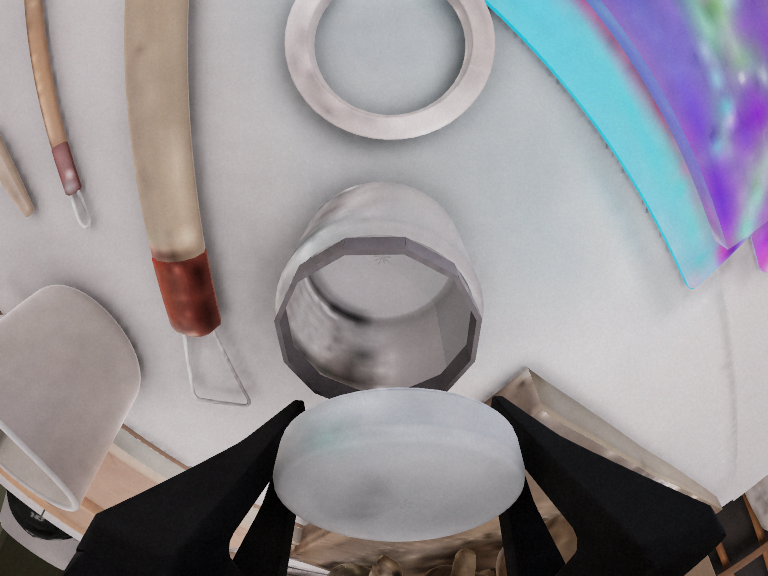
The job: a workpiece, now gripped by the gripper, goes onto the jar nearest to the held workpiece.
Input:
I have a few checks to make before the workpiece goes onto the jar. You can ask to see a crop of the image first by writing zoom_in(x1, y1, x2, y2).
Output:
zoom_in(190, 120, 600, 530)
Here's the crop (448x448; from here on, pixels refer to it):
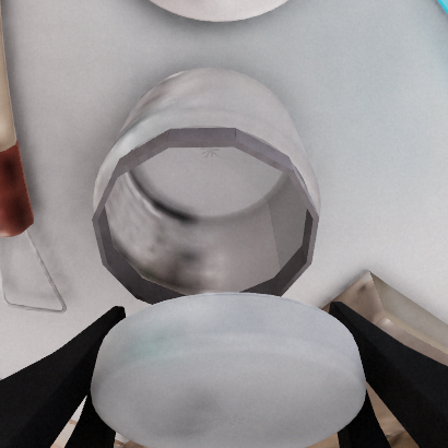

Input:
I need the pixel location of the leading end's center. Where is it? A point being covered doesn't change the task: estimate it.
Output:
(228, 379)

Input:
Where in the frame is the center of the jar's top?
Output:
(204, 243)

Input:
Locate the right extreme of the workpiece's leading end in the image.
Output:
(354, 373)

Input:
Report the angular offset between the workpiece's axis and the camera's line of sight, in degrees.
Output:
59

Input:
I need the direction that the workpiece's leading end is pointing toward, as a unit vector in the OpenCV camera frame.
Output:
[0.02, -0.52, 0.86]

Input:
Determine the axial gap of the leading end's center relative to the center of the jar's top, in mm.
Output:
22.9

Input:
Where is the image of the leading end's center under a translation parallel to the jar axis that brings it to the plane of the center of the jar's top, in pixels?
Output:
(227, 307)

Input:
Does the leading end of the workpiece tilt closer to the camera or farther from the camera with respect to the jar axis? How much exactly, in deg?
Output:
1° closer

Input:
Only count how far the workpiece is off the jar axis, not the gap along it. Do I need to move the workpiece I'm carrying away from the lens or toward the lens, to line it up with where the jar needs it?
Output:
I need to move it toward the lens.

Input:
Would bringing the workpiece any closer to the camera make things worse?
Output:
No
